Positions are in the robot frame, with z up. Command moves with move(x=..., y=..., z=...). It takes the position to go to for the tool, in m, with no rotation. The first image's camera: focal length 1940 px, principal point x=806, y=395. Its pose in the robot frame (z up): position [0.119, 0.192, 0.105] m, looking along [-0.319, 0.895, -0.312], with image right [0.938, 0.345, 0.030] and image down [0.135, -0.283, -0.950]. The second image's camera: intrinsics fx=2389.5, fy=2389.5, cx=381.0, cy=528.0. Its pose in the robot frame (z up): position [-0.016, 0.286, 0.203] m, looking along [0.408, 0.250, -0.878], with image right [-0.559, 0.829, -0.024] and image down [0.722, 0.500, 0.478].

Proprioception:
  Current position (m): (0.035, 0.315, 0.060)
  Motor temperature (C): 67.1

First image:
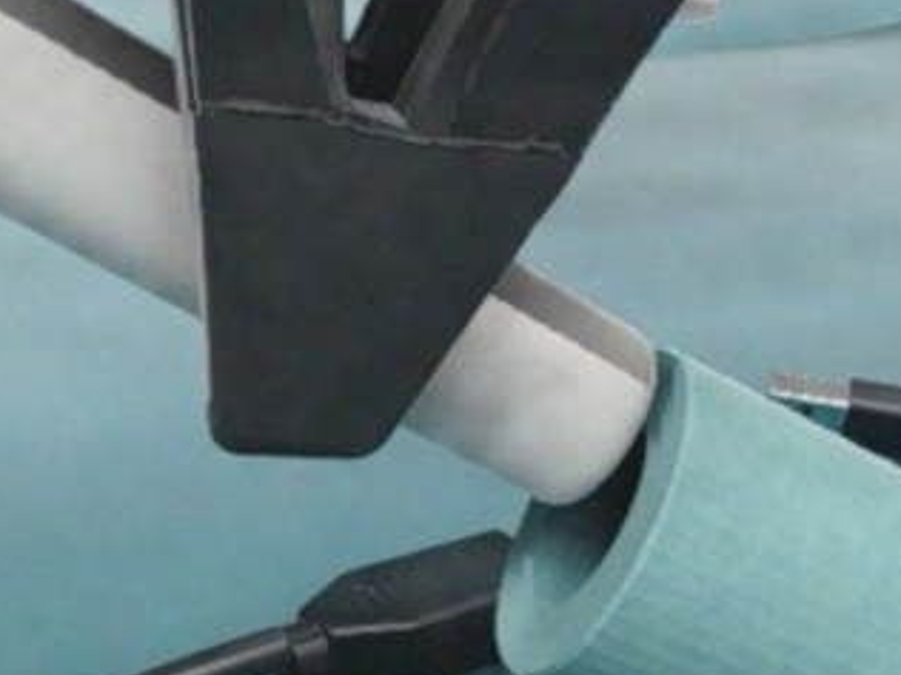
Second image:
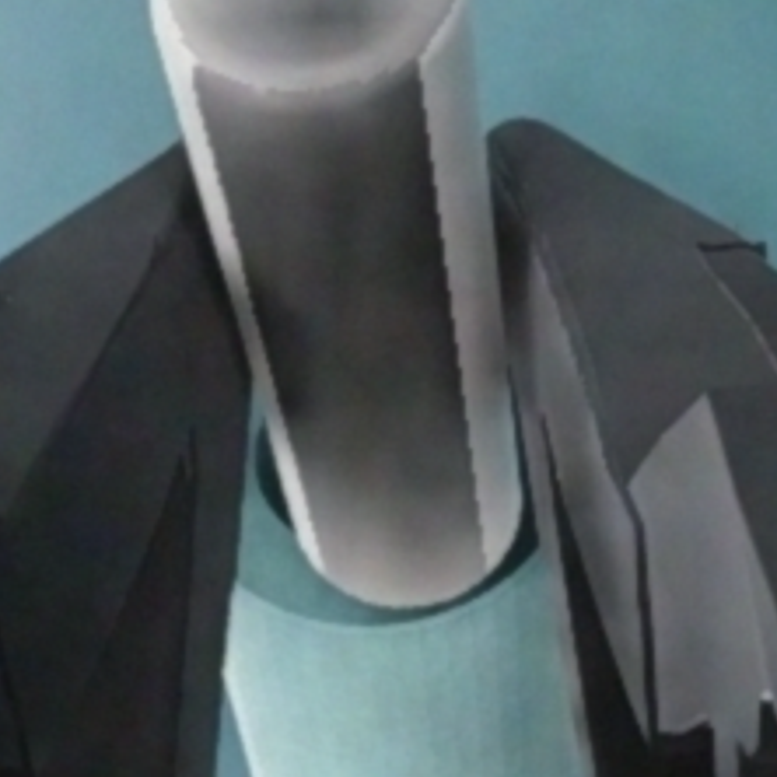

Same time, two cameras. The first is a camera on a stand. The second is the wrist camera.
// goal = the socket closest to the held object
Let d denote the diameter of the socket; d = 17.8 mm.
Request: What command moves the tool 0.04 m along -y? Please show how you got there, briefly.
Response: Now at (0.035, 0.315, 0.060)
Move by (0.000, -0.040, 0.000)
x: 0.035 + 0.000 = 0.035
y: 0.315 - 0.040 = 0.275
z: 0.060 + 0.000 = 0.060
Final answer: move(x=0.035, y=0.275, z=0.060)
